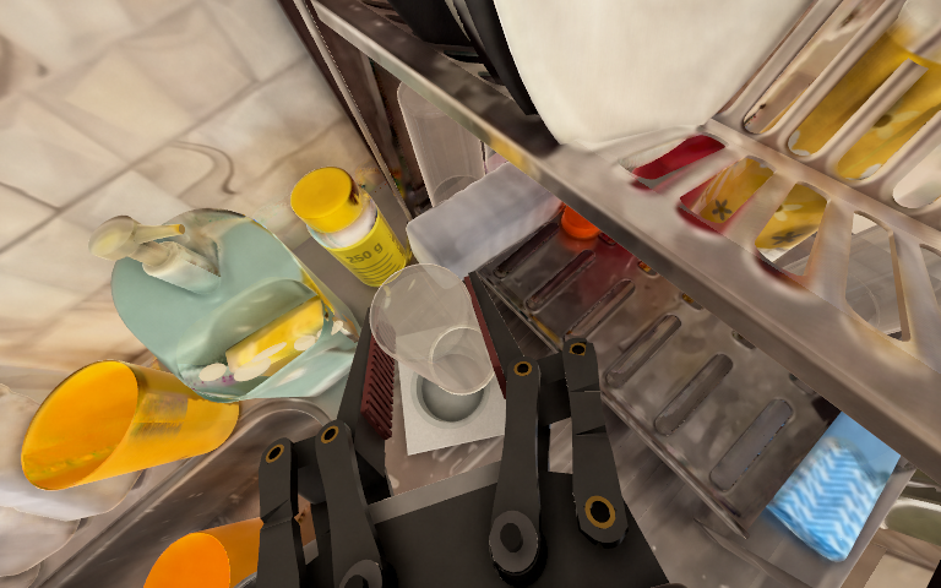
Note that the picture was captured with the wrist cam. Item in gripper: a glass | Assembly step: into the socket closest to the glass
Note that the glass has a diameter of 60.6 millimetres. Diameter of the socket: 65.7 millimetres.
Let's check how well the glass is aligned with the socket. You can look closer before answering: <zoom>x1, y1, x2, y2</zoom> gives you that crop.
<zoom>390, 260, 590, 460</zoom>
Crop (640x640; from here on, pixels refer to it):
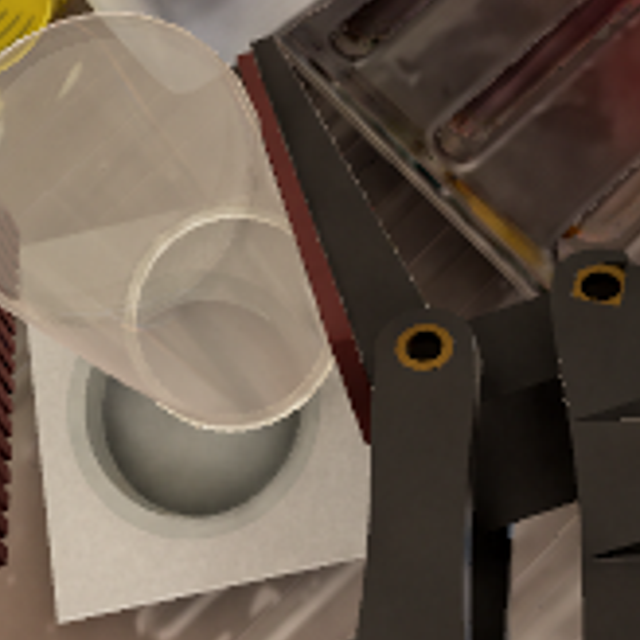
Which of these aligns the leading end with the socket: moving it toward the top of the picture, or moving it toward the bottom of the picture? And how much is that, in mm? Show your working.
Leading end at (233, 313), socket at (192, 398)
Gap along the axis ≈ 31.3 mm
Pushed straight in, it lands at (248, 332)
Its miss has a component of 65.3 px toward the top of the picture
Scale that way ≈ 3.43 px/mm
Offset = 65.3 / 3.43 = 19.0 mm
Answer: 19.0 mm down
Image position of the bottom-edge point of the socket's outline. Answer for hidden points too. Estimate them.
(189, 519)
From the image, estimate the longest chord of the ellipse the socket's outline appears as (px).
232
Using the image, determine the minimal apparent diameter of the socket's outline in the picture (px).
216
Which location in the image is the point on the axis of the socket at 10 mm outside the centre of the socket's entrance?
(185, 395)
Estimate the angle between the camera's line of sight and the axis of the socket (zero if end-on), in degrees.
12
